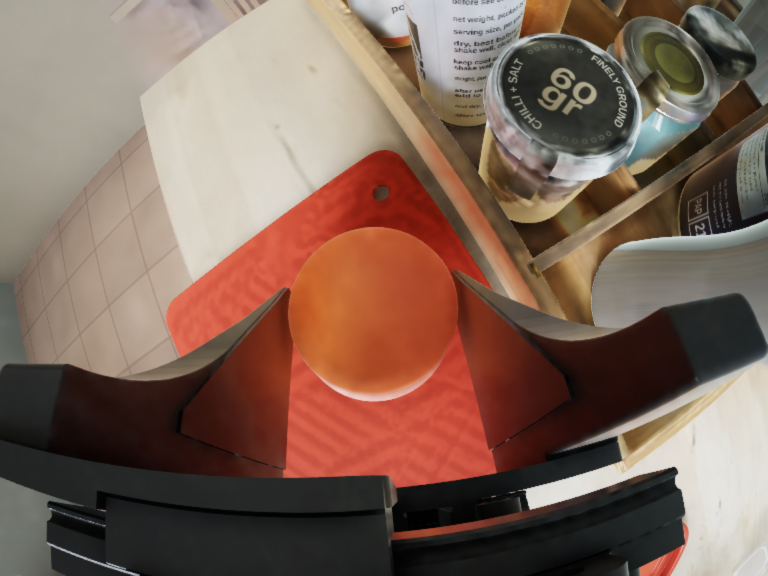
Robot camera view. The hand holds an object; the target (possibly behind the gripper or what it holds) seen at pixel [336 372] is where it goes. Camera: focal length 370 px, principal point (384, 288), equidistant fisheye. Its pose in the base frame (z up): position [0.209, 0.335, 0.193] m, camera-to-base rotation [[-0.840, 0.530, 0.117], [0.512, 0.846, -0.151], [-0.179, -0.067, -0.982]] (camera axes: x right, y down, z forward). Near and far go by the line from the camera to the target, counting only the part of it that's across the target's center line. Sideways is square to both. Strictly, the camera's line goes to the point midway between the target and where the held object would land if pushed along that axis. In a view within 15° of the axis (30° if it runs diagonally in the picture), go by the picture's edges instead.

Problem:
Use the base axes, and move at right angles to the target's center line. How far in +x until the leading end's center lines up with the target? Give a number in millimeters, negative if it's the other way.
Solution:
+34
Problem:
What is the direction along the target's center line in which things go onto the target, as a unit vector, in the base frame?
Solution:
[0.00, 0.00, -1.00]
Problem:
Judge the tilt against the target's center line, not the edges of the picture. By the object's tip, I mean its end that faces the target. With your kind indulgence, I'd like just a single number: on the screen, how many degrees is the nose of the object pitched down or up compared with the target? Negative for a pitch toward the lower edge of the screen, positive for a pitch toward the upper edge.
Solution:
-9.1°
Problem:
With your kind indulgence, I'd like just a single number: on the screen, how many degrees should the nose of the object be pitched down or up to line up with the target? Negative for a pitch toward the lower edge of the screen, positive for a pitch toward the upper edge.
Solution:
+9.1°
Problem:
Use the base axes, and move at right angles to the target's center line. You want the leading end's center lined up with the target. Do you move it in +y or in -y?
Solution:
+y
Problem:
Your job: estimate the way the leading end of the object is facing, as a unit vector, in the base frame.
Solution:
[0.21, 0.12, -0.97]
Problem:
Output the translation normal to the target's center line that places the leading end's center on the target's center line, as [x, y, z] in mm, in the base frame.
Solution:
[34.2, 10.2, 0.0]
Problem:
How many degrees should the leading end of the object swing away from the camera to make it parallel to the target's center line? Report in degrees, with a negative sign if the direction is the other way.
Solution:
-10.8
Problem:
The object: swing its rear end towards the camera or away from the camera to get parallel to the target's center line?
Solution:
Away
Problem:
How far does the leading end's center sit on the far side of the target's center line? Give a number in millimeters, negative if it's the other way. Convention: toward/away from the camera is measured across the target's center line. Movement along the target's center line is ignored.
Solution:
-32
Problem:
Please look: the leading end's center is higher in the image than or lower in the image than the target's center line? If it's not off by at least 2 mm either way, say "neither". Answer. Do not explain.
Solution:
Higher
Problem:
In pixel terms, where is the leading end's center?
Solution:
(374, 324)
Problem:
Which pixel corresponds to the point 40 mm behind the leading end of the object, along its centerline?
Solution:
(365, 305)
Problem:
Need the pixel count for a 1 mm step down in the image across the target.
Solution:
1.9
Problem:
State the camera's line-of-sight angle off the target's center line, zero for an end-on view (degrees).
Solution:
19.9°
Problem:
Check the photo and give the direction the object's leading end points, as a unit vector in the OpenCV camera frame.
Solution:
[0.06, 0.28, 0.96]
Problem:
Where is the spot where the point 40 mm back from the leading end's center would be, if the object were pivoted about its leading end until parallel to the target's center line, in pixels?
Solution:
(353, 328)
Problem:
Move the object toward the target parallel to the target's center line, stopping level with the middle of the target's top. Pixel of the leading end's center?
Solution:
(379, 324)
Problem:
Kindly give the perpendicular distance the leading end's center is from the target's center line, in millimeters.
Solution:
36 mm
